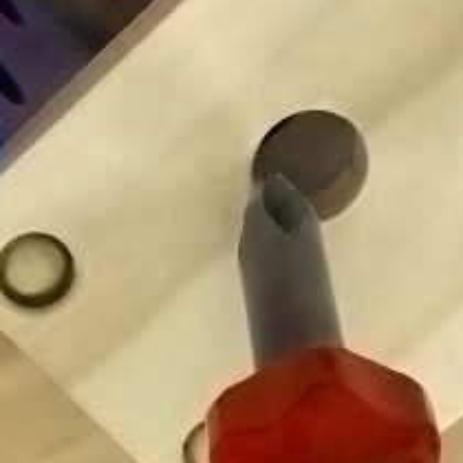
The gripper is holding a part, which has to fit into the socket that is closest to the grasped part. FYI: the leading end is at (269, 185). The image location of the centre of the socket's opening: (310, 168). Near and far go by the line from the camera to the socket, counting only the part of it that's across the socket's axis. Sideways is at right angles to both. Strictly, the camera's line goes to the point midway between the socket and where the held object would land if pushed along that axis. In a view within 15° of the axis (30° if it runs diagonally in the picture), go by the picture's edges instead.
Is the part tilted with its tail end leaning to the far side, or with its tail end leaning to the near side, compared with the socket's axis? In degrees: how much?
Far side, 8 degrees
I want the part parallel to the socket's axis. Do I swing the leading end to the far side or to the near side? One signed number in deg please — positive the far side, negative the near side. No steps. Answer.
+8
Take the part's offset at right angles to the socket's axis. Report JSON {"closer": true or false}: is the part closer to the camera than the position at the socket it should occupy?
{"closer": true}
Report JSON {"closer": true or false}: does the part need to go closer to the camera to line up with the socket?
{"closer": false}
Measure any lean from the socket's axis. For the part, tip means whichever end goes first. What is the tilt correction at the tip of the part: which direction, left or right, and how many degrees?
Left, 5°
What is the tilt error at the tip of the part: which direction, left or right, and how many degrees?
Right, 5°
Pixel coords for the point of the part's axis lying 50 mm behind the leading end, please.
(312, 428)
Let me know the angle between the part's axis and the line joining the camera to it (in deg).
31 degrees
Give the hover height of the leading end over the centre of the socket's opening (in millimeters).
6 mm
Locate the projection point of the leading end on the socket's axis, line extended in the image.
(317, 186)
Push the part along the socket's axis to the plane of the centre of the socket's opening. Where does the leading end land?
(262, 167)
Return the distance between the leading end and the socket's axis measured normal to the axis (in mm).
6 mm
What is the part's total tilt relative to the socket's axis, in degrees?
9 degrees
